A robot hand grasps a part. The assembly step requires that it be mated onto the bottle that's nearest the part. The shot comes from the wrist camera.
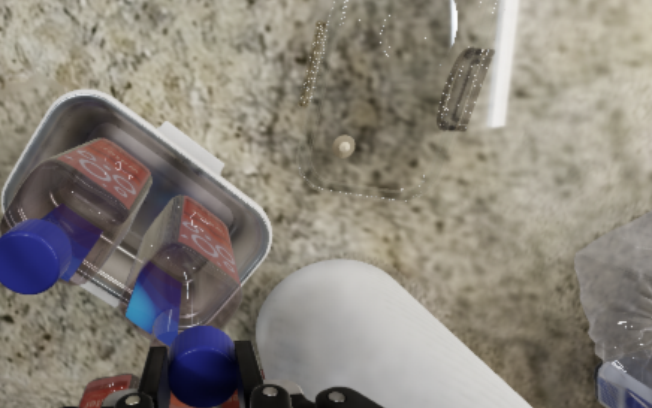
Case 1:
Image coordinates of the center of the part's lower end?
(202, 356)

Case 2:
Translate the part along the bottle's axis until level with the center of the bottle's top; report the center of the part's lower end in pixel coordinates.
(202, 348)

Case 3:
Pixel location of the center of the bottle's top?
(175, 354)

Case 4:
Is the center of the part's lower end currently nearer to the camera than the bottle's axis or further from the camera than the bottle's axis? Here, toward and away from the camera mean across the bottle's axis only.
nearer

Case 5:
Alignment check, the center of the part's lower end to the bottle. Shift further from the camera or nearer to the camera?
further

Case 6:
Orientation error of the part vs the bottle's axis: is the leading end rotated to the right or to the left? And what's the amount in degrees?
0°

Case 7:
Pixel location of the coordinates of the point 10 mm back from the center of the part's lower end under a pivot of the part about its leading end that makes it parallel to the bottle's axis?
(202, 370)
